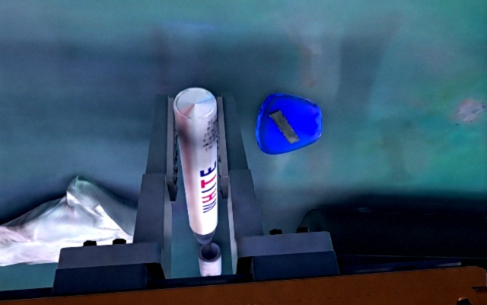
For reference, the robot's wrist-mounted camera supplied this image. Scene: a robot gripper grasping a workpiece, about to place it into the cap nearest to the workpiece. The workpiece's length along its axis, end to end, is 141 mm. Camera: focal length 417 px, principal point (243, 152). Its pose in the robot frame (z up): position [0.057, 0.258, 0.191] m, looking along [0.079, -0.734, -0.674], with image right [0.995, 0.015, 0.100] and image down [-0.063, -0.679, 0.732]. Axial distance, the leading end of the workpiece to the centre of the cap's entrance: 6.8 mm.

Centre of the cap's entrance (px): (209, 252)
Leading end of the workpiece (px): (205, 243)
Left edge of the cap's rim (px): (200, 252)
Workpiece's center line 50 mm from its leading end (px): (202, 210)
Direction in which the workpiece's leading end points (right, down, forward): [-0.05, 0.56, 0.83]
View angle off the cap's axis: 29°
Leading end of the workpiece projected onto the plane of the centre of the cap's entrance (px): (205, 249)
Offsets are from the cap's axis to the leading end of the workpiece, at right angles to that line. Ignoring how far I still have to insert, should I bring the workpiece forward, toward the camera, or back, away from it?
I should bring it forward.
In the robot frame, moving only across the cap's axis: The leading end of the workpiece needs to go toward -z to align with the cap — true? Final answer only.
No
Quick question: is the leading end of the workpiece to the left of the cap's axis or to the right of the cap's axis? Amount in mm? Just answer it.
Left, 2.5 mm
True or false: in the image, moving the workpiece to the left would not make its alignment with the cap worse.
False
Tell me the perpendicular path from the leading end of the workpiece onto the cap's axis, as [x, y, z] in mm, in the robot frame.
[2.5, 0.0, 2.4]
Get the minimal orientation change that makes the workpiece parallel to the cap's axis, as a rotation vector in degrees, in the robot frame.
[-9, 0, 1]
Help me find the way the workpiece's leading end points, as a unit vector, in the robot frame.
[-0.02, -0.99, -0.16]
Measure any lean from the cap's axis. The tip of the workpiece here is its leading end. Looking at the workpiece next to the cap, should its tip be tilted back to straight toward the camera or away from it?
Its tip should be tilted back toward the camera.
